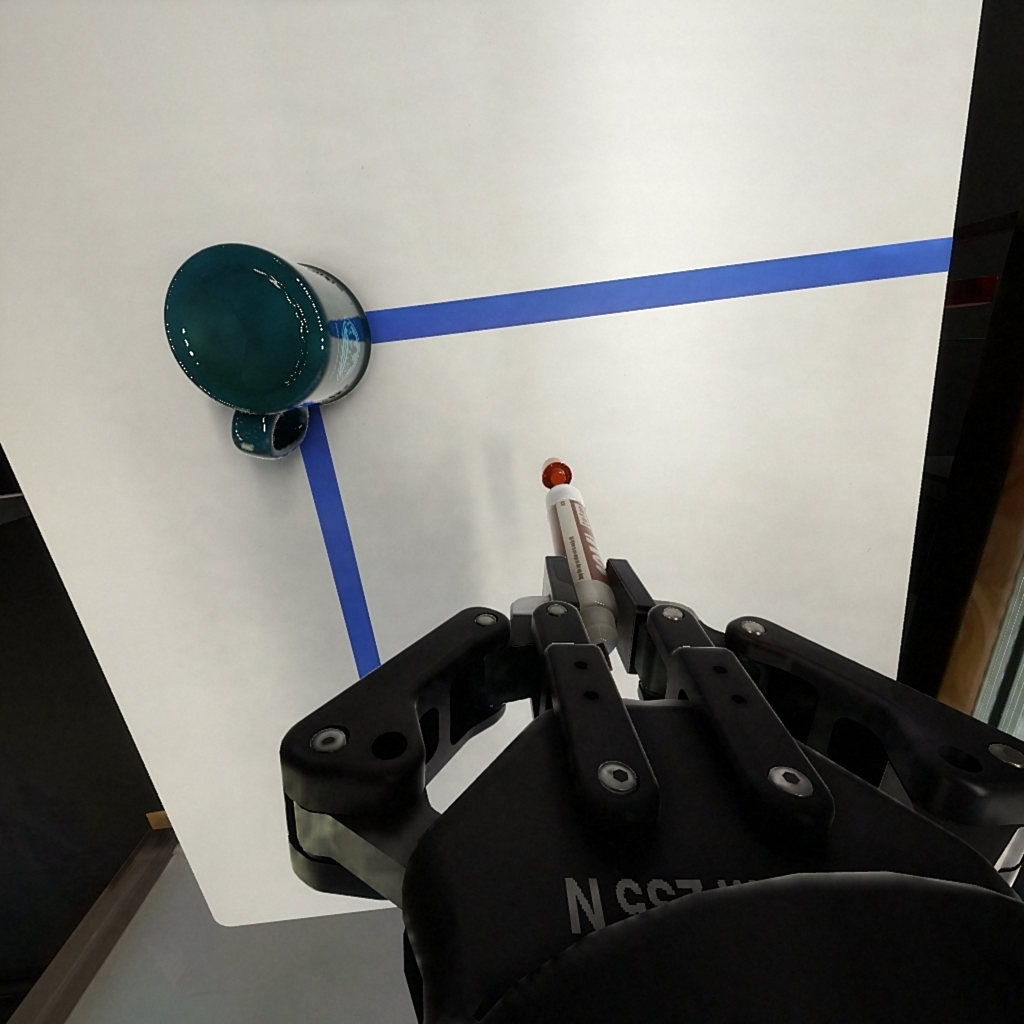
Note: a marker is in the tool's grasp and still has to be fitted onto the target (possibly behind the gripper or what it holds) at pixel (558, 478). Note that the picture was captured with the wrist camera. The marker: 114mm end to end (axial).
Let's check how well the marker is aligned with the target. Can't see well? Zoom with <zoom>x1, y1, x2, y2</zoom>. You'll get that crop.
<zoom>500, 440, 610, 550</zoom>
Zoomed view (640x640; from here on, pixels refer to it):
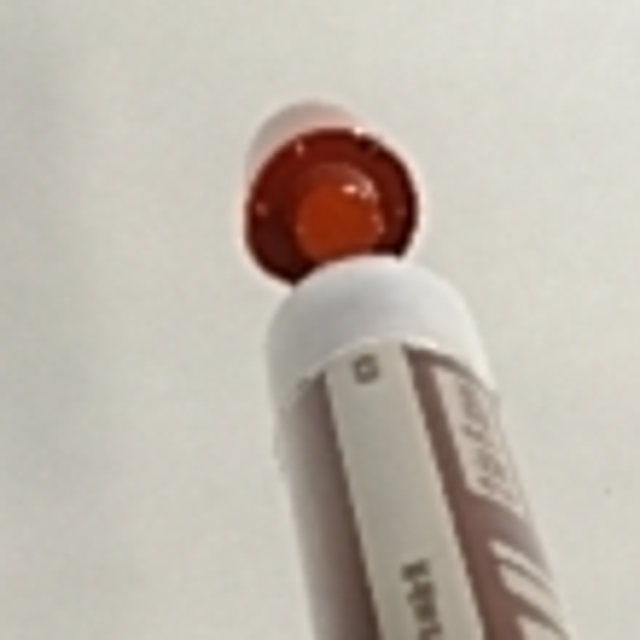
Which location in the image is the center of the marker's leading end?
(369, 354)
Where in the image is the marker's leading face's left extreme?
(261, 354)
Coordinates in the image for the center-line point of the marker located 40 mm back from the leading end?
(428, 589)
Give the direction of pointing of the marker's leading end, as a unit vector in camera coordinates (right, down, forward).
[-0.01, -0.43, 0.90]
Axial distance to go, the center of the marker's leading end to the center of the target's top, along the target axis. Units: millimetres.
59.5 mm
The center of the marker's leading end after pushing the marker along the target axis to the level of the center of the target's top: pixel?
(299, 190)
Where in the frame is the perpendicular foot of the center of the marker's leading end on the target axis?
(417, 397)
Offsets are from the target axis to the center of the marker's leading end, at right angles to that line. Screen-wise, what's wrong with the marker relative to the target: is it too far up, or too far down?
It's too far up on the screen.
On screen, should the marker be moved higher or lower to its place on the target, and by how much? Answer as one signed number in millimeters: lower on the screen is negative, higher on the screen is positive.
-3.8 mm
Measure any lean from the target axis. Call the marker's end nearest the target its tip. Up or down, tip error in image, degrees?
Up 8°
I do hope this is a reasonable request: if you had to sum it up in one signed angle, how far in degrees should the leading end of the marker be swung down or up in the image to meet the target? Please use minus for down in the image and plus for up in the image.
-8°
